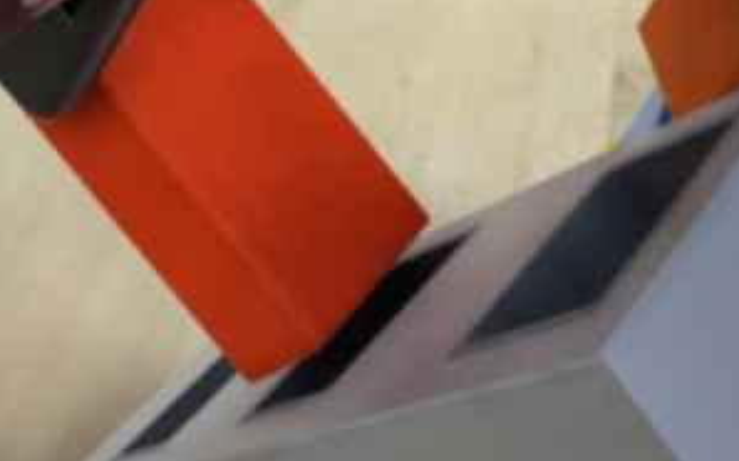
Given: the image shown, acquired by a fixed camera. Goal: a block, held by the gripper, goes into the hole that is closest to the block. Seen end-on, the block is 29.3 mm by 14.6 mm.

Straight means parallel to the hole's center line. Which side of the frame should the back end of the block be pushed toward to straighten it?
Right

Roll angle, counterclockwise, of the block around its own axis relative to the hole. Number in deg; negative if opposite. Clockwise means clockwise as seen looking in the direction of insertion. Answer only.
+8

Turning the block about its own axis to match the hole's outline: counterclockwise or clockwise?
clockwise

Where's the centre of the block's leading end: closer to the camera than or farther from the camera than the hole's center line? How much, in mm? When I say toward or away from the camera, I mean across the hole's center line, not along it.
0.0 mm

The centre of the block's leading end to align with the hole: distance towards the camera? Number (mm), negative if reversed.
0.0
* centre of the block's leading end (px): (344, 301)
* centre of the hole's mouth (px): (362, 321)
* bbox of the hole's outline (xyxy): [249, 232, 472, 414]
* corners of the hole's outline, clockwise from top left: (390, 268), (472, 232), (327, 389), (249, 414)
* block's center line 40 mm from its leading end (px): (138, 48)
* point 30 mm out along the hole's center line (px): (214, 128)
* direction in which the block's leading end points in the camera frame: [0.63, 0.77, 0.04]
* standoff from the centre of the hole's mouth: 3.4 mm
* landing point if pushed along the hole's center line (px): (361, 322)
